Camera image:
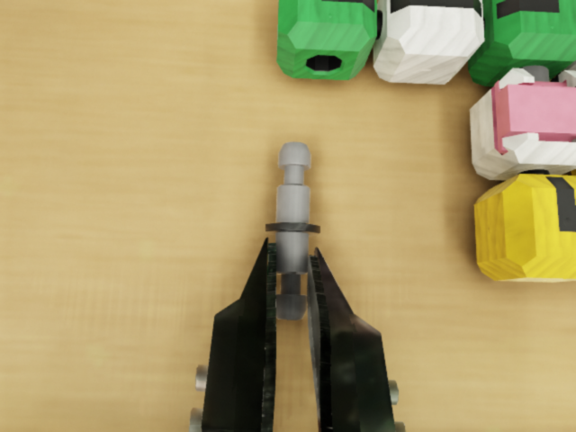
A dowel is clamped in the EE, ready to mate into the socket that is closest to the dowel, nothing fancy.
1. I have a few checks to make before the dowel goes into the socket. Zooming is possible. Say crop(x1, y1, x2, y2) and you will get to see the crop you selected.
crop(150, 10, 410, 270)
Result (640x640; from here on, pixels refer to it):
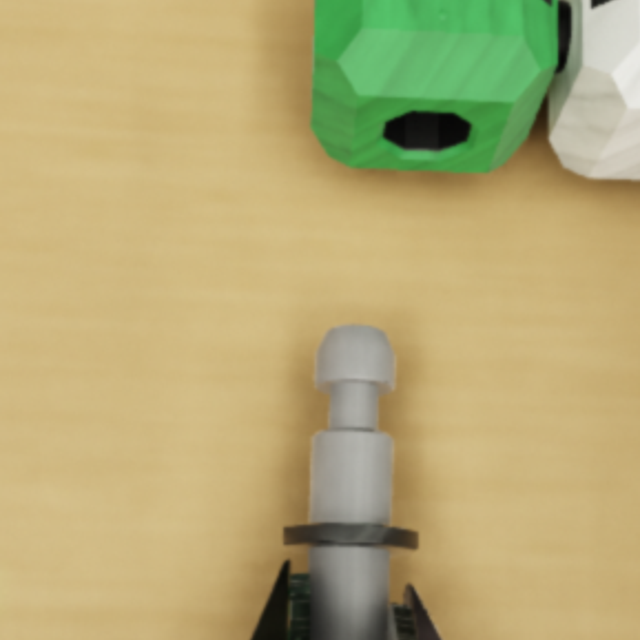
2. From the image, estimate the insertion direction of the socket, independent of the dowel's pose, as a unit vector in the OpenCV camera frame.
[0.03, -0.99, 0.15]
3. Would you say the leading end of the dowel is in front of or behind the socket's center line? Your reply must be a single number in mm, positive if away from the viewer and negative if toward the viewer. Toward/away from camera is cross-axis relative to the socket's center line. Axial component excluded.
2.0
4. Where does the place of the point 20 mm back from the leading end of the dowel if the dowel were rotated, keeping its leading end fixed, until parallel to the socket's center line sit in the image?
(351, 491)
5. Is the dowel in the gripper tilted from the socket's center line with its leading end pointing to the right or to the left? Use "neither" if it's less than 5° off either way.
neither
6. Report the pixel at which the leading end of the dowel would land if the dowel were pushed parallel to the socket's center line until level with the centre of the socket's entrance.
(361, 141)
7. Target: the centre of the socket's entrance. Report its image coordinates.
(426, 135)
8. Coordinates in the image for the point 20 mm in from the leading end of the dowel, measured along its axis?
(351, 492)
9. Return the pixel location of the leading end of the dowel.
(356, 332)
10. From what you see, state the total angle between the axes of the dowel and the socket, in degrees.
0
